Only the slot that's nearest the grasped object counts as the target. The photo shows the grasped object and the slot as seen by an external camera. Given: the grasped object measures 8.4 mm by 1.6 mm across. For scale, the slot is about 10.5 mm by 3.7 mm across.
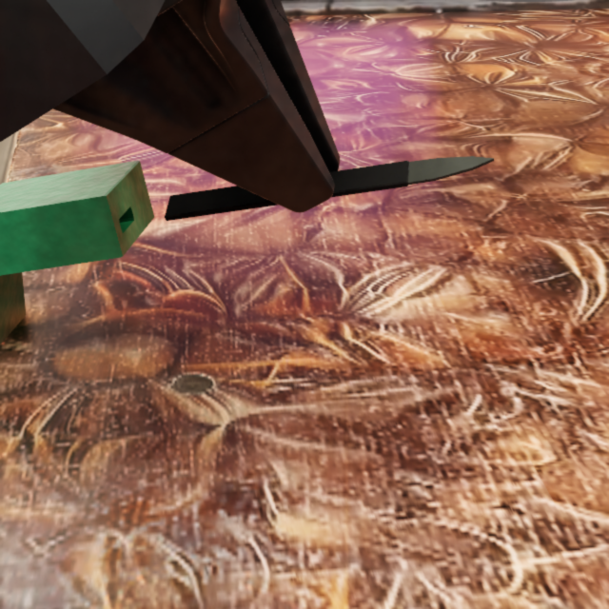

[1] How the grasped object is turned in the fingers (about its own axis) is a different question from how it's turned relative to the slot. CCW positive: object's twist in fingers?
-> +7°
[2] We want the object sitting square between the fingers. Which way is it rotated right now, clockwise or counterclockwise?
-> Right now it's rotated counterclockwise, by 7°.
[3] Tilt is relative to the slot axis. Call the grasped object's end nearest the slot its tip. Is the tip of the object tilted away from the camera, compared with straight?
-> Yes
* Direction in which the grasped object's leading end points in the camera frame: [-0.96, 0.12, 0.25]
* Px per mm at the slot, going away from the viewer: 1.4
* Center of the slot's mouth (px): (126, 219)
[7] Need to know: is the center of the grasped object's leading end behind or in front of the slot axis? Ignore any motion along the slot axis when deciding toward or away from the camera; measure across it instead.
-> Behind
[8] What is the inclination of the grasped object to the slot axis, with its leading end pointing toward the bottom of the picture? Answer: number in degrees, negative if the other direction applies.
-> -1
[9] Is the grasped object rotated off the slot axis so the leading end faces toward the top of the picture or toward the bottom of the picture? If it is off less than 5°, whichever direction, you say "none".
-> none
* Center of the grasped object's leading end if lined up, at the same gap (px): (165, 213)
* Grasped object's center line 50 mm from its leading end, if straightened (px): (367, 176)
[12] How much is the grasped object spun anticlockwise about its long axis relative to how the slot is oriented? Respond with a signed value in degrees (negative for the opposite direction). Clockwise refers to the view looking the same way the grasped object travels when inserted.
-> 21
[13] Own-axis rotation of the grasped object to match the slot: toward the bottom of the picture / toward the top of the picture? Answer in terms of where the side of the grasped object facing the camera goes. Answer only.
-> Up
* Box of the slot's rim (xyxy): [118, 206, 134, 233]
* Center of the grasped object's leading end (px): (167, 208)
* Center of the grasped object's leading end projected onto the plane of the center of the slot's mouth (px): (129, 214)
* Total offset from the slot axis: 2.6 mm
